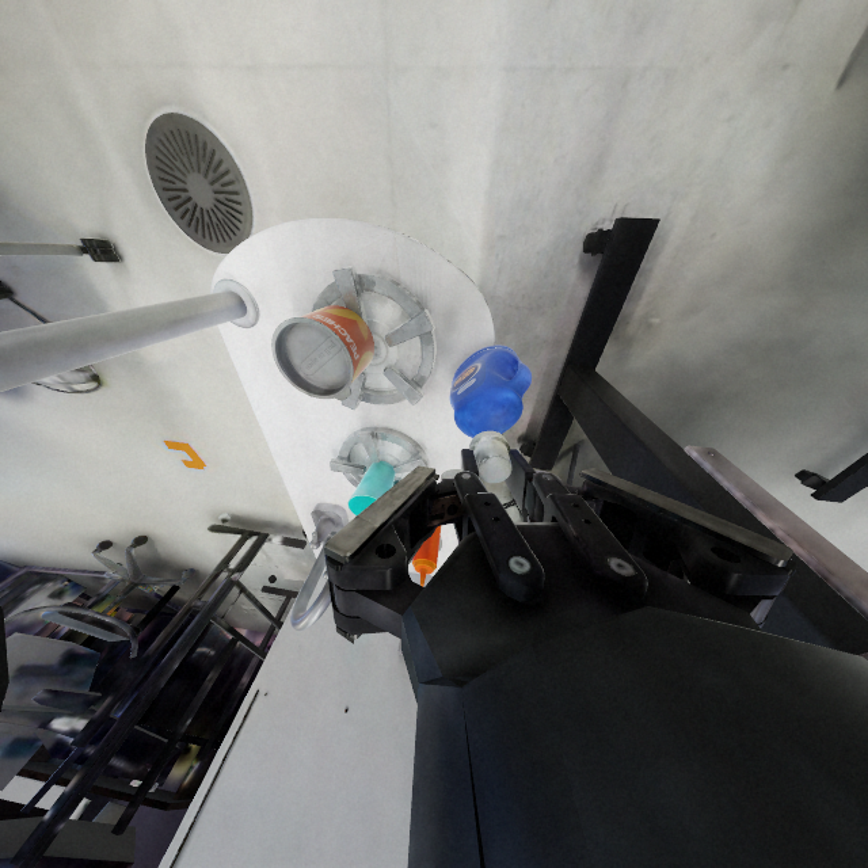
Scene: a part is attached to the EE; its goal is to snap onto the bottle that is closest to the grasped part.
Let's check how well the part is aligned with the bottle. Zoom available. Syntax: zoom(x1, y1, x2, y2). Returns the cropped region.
zoom(440, 400, 580, 540)
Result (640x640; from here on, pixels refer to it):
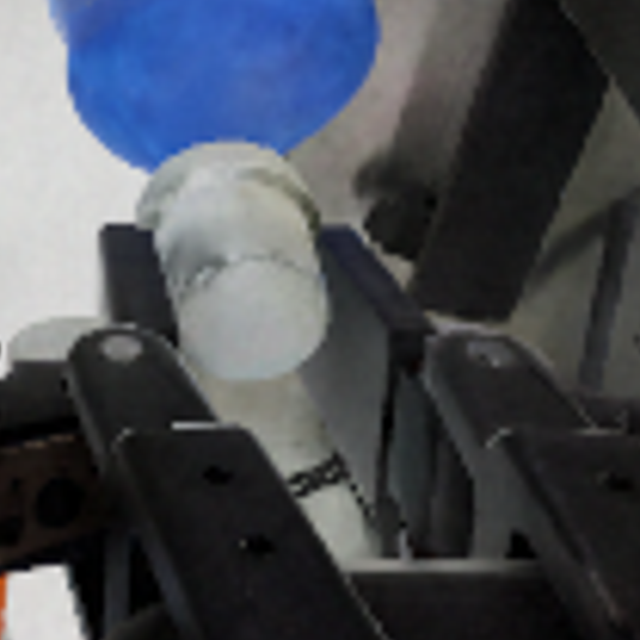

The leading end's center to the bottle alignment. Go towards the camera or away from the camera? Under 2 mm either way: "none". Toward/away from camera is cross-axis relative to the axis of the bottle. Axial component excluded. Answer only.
none
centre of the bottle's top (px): (236, 117)
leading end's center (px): (221, 218)
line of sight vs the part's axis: 32°

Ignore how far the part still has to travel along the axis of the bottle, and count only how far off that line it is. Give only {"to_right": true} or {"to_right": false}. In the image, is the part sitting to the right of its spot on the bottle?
{"to_right": false}

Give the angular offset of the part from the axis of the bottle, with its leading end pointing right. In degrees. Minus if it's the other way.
-7

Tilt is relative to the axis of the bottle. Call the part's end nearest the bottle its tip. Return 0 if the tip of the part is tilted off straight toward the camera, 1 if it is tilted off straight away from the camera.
1

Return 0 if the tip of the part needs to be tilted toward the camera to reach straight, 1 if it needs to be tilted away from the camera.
0
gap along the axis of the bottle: 25.1 mm
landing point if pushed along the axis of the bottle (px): (213, 121)
